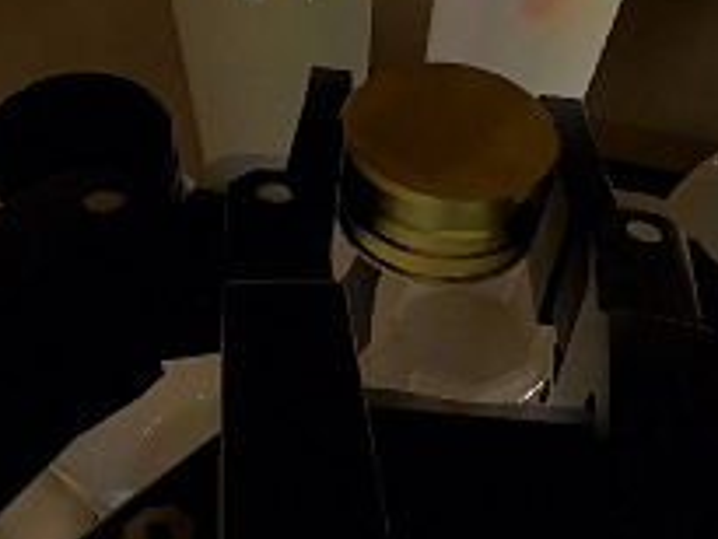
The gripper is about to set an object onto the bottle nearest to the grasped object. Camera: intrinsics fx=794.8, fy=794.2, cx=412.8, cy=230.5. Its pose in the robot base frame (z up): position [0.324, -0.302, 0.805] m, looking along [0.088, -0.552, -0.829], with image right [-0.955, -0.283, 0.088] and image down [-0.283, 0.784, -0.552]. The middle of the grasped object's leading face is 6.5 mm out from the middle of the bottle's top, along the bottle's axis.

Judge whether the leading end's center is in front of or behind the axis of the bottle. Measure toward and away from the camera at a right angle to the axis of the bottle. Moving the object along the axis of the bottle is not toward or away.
Behind
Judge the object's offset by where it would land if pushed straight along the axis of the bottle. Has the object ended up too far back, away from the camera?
Yes
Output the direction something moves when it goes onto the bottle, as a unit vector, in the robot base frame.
[0.00, 0.00, -1.00]
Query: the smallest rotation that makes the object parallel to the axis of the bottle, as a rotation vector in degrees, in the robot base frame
[-9, -1, 0]
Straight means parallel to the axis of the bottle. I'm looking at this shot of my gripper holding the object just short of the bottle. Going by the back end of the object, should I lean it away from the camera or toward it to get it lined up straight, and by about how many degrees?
Toward the camera, 9°
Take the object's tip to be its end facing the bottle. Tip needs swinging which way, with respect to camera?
Away from the camera.
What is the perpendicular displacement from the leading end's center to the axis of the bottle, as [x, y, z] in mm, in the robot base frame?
[-10.5, 12.9, 0.0]
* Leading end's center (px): [436, 206]
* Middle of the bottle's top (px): [472, 308]
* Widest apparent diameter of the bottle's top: 198 px
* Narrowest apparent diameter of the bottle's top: 170 px
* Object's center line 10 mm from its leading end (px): [445, 162]
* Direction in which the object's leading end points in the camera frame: [-0.11, 0.67, 0.73]
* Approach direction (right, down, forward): [-0.09, 0.55, 0.83]
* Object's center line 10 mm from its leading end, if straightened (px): [443, 170]
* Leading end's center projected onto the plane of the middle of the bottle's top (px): [432, 228]
